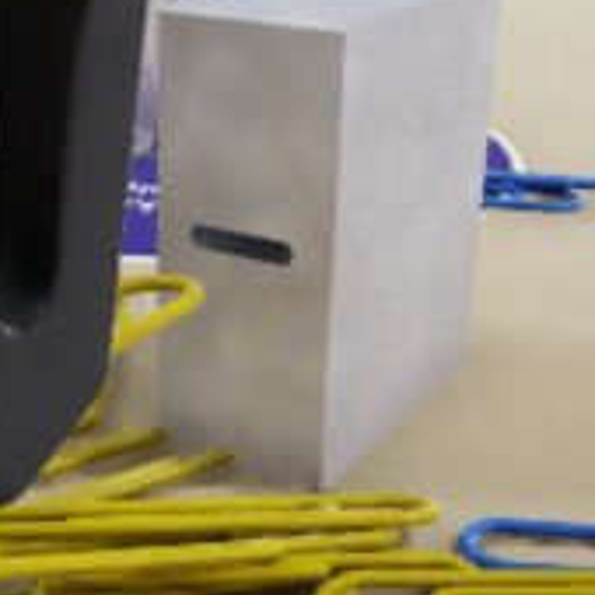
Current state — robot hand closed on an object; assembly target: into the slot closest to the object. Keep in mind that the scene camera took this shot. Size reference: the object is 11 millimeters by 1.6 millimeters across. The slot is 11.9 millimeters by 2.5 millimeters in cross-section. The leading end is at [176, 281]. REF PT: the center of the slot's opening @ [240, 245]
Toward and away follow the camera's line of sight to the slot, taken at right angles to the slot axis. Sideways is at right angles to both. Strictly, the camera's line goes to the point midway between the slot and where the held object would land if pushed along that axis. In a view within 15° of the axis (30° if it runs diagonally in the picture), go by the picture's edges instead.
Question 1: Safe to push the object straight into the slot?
No. Twist the object 8° clockwise, as seen from its rear end. Then slide it straight in.
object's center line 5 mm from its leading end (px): [146, 297]
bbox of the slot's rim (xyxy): [190, 225, 293, 265]
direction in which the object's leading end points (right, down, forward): [0.55, -0.30, 0.78]
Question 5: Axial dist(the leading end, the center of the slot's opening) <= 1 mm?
no
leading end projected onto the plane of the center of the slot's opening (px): [243, 244]
